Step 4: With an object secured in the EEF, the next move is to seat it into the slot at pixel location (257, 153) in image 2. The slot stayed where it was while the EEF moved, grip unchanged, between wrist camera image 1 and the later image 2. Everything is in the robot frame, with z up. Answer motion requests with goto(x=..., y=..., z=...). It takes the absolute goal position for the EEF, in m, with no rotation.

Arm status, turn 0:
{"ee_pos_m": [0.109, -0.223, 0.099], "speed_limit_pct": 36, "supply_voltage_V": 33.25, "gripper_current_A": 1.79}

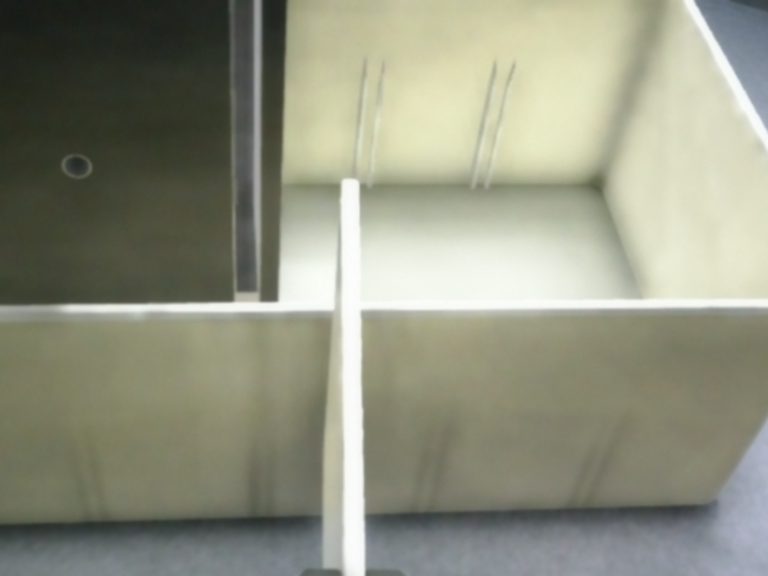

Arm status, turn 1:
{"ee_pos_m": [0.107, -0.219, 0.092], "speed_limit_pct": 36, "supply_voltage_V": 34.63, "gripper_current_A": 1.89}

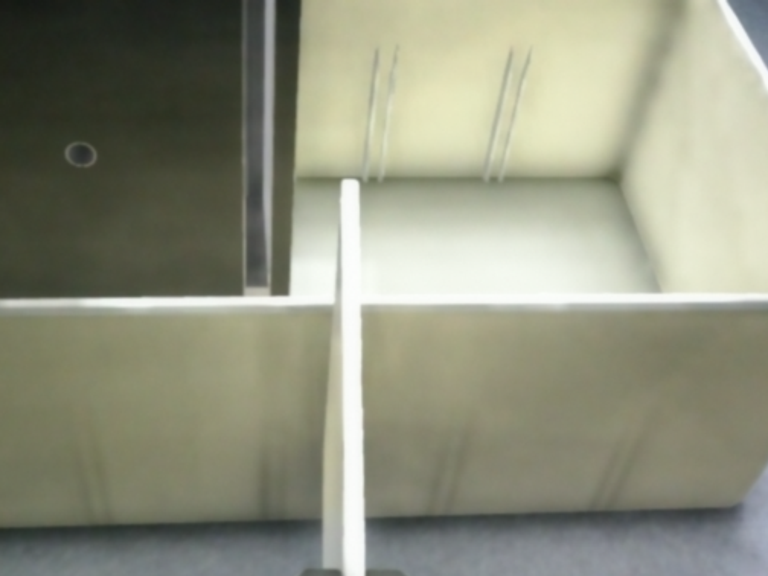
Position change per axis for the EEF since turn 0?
[-0.002, 0.004, -0.007]
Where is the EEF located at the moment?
[0.107, -0.219, 0.092]
